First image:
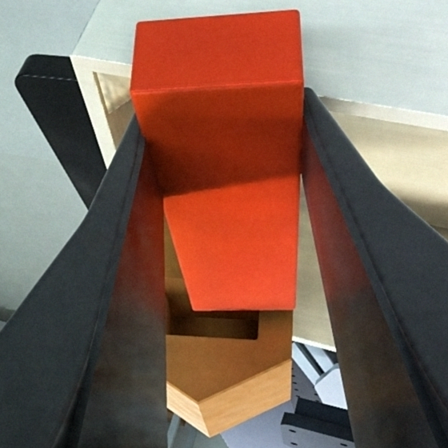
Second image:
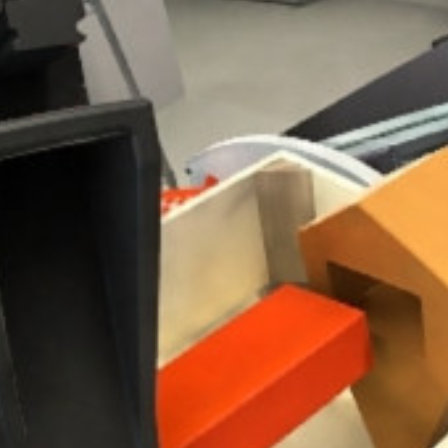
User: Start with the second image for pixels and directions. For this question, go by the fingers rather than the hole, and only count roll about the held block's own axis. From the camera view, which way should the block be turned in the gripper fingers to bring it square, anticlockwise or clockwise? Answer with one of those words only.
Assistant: anticlockwise
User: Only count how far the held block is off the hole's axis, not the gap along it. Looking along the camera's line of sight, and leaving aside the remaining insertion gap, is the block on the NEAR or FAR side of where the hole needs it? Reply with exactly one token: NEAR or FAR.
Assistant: FAR
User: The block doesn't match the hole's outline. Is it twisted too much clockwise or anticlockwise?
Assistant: anticlockwise
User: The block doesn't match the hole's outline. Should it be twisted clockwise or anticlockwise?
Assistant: clockwise
